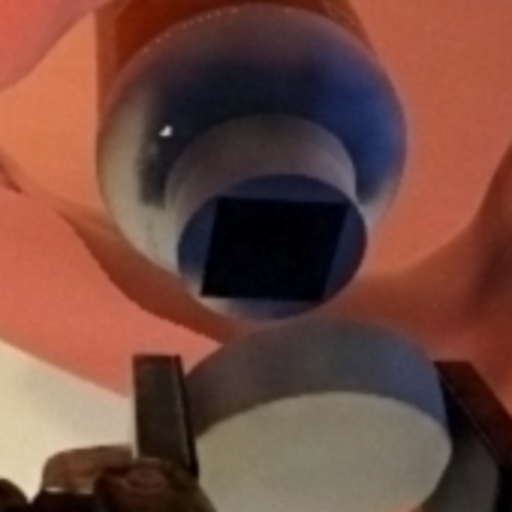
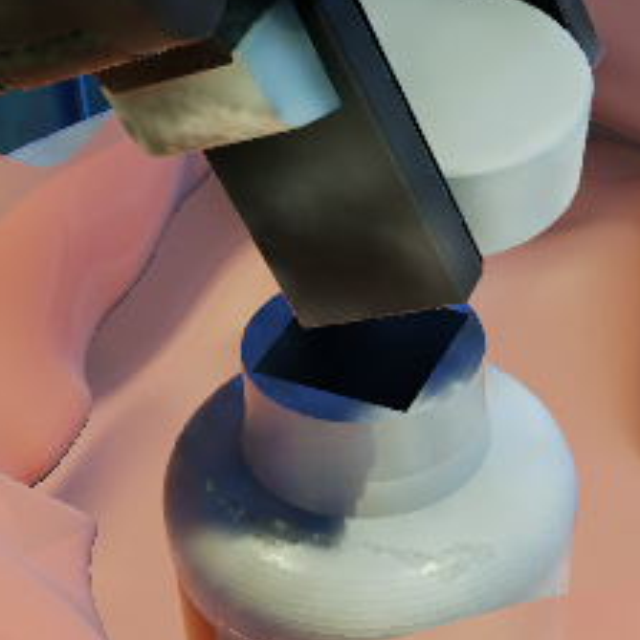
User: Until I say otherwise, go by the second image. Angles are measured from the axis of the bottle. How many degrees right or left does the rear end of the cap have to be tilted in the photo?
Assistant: 4° left.

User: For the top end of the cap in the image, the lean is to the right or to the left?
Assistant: right

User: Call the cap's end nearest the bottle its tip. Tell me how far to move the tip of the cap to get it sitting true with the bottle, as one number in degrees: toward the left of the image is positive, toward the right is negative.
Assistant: -4°

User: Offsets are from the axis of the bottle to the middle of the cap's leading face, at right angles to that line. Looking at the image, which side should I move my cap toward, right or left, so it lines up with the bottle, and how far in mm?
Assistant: Left, 6.5 mm

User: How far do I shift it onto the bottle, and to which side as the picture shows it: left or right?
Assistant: 6.5 mm to the left

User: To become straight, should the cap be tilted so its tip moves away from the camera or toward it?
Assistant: It should be tilted so its tip moves toward the camera.
